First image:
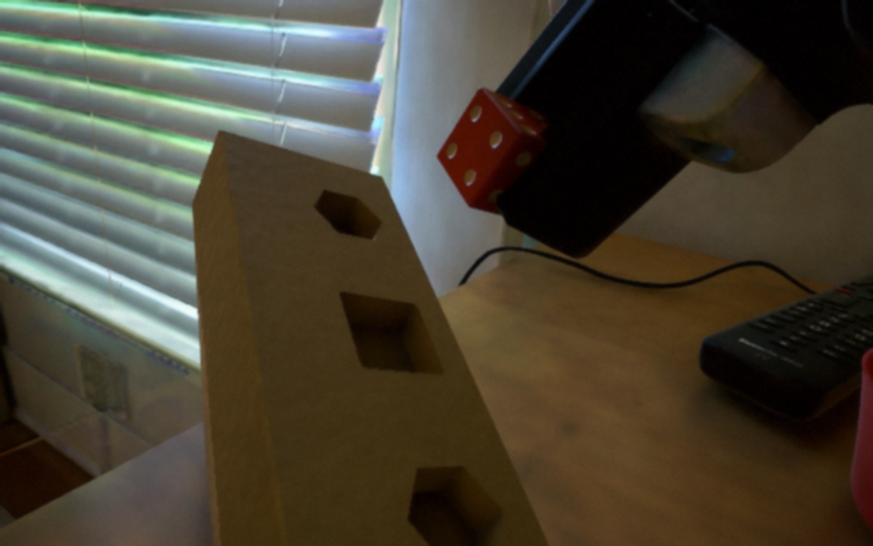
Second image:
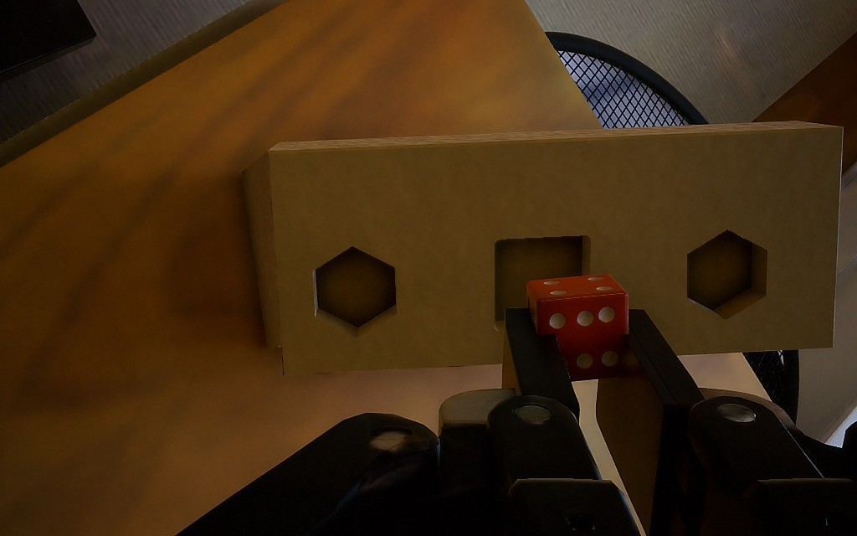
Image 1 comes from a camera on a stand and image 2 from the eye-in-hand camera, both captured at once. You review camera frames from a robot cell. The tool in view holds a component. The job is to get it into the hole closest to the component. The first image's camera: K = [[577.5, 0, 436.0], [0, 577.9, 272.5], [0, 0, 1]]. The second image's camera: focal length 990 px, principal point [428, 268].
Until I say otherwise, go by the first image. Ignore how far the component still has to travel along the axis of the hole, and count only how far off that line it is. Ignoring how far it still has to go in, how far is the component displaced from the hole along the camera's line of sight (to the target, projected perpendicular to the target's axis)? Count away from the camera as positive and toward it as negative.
-3 mm

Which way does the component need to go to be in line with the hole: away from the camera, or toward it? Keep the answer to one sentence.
It needs to go away from the camera.

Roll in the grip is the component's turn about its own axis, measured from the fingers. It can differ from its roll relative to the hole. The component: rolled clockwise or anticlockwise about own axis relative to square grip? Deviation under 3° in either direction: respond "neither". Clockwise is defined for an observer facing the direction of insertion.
anticlockwise

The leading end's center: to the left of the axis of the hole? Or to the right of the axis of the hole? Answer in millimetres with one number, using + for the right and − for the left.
-1

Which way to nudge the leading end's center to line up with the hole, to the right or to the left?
right

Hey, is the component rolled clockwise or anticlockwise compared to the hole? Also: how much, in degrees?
anticlockwise, 3°
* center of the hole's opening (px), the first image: [391, 332]
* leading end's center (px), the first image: [482, 190]
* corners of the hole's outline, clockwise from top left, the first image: [338, 291], [416, 302], [446, 374], [362, 369]
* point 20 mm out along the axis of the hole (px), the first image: [439, 264]
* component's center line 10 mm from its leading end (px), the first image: [514, 142]
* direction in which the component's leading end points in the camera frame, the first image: [-0.48, 0.71, 0.51]
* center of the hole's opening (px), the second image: [542, 283]
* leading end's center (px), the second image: [569, 316]
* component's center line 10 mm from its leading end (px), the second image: [580, 330]
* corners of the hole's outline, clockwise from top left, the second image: [492, 239], [590, 235], [591, 326], [494, 331]
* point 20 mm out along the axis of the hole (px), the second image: [558, 306]
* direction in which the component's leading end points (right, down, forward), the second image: [-0.05, -0.19, 0.98]
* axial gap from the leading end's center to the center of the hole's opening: 39 mm
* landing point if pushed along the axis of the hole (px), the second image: [535, 271]
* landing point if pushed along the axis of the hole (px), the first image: [382, 336]

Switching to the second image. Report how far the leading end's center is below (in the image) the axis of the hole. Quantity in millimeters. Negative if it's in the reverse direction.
-3

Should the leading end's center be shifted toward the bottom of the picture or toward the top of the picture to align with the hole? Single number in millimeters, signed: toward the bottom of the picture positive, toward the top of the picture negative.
3
